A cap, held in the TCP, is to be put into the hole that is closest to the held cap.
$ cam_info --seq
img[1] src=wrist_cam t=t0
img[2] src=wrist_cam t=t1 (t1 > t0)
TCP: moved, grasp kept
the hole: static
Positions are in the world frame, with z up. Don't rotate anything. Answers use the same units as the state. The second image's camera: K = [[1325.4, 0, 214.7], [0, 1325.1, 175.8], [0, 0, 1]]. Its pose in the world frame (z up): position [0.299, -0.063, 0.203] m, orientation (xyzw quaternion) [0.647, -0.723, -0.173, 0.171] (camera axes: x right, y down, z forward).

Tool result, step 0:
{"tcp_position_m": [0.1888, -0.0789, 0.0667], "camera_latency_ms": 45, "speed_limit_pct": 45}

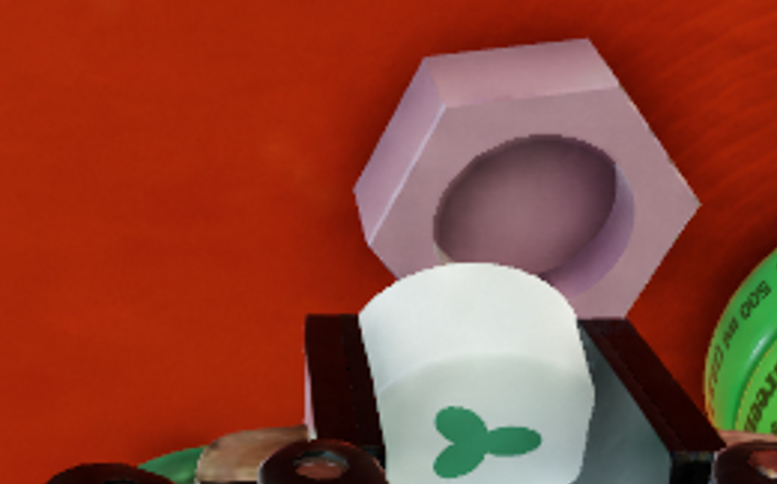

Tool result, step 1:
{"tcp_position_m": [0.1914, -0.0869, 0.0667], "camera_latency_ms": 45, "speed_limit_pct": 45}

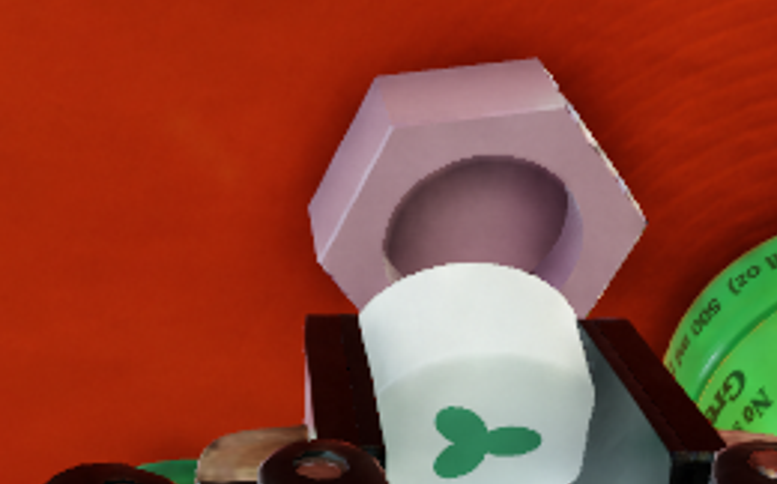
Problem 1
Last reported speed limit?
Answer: 45%

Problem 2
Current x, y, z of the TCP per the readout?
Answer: [0.1914, -0.0869, 0.0667]
